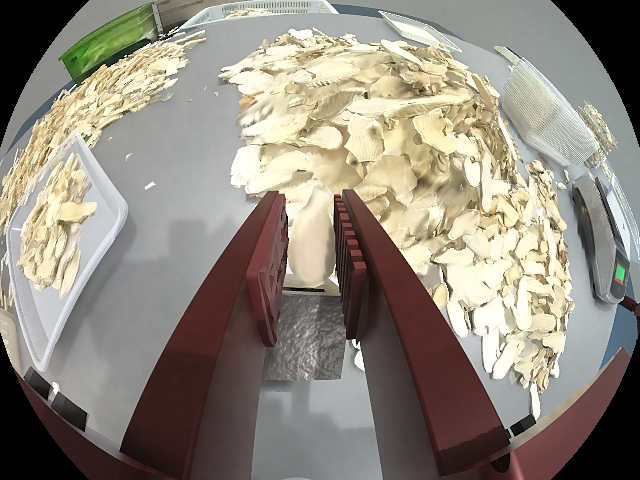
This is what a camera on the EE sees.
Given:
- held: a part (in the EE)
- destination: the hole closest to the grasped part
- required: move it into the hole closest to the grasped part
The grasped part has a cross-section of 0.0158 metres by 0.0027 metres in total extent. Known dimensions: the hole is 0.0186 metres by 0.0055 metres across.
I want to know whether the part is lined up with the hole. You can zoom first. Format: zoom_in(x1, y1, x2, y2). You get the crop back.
zoom_in(200, 120, 430, 350)
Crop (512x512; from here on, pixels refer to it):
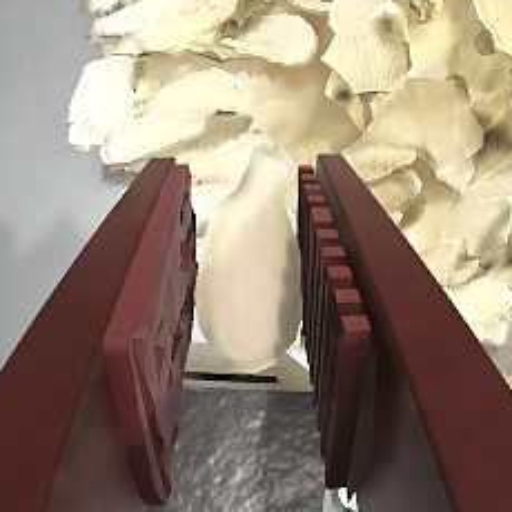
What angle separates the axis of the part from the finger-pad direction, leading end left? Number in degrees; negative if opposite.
7.1
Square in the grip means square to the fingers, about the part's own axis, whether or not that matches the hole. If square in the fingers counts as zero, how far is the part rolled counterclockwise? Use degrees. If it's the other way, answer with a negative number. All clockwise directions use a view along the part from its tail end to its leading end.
7.2
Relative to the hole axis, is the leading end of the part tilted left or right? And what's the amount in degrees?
Left, 1.7°
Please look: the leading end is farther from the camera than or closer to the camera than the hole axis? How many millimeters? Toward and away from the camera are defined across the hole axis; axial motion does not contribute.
Closer, 6 mm
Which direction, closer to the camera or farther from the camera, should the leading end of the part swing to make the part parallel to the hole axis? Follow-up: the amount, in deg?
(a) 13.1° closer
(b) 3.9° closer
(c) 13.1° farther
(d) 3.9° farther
c
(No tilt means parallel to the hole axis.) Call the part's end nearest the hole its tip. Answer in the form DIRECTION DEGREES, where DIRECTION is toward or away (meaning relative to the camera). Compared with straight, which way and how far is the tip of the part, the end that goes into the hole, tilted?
toward 13.1
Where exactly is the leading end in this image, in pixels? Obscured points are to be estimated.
(244, 372)
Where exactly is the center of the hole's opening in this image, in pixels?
(219, 377)
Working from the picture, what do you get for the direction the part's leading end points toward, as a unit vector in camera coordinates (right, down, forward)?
[-0.10, 0.97, -0.23]
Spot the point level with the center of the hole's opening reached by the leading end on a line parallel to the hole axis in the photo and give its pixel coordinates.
(243, 388)
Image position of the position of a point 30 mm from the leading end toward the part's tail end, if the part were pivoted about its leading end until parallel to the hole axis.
(262, 157)
